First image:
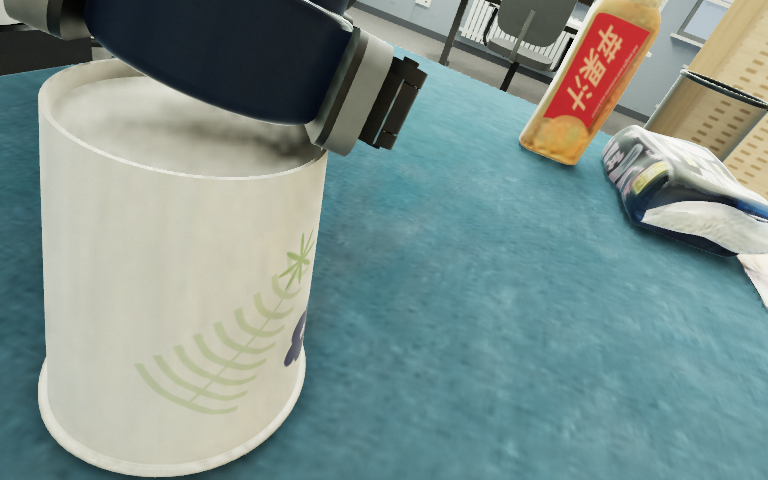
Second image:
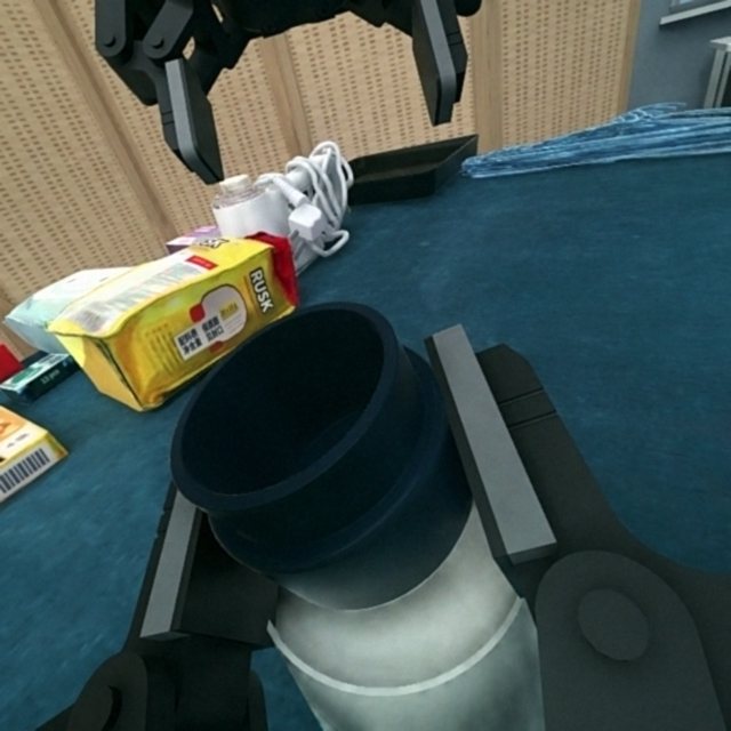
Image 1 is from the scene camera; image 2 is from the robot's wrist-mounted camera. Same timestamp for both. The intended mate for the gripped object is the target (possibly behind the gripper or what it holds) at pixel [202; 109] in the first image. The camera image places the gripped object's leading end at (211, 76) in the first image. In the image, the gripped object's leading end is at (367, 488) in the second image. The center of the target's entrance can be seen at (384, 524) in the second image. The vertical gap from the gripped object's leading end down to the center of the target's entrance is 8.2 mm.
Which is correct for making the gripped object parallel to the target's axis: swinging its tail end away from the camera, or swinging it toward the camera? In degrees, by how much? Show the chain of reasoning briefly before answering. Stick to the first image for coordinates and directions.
Bottom at (211, 76)
10 mm back along its center line: (228, 24)
If it were straight, that would be at (215, 21)
The difference has a component of 1.6 px away from the camera
At about 1.49 px/mm, that's 1.6 / 1.49 = 1.1 mm
Its tail end leans asin(1.1 / 10) = 6° that way, so its bottom points toward the camera
Final answer: 6° toward
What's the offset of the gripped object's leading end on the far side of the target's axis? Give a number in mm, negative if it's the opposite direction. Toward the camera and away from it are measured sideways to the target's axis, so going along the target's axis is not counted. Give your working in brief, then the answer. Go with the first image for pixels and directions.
The first image: bottom at (211, 76), target at (202, 109)
The second image: bottom at (367, 488), target at (384, 524)
Let g be the gap along the axis, d the offset away from the first image's camera, and s the offset to the right in the first image
s ≈ 1.3 mm
In the first image it looks 6.4 mm out along the axis: 0.91 g + 0.4 d = 6.4
In the second image it looks 7.0 mm out along the axis: 0.56 g - 0.82 d + 0.09 s = 7.0
Solving: g = 8.2 mm, d = -2.8 mm
Final answer: -2.8
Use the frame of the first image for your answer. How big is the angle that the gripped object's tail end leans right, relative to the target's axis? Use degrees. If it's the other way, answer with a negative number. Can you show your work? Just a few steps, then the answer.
Bottom at (211, 76)
10 mm back along its center line: (228, 24)
If it were straight, that would be at (215, 21)
The difference has a component of 13.3 px right
At about 6.05 px/mm, that's 13.3 / 6.05 = 2.2 mm
Its tail end leans asin(2.2 / 10) = 13° that way, so its bottom points left
Final answer: 13
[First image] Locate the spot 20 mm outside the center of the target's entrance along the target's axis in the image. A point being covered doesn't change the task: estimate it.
(208, 4)
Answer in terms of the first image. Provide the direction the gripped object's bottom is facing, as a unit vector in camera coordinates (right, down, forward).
[-0.46, 0.80, 0.38]
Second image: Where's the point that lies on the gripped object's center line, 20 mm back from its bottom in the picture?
(316, 429)
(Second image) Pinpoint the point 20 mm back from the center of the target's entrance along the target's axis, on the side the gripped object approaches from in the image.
(362, 455)
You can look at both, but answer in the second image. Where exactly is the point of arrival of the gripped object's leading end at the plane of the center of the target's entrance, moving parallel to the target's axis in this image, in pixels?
(376, 513)
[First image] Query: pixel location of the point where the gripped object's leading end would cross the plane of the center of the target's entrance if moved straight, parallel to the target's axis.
(209, 116)
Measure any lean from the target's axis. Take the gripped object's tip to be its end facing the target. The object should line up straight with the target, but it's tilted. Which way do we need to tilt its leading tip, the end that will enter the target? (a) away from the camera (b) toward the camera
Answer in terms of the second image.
b
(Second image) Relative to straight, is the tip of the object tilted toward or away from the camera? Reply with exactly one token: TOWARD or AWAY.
AWAY
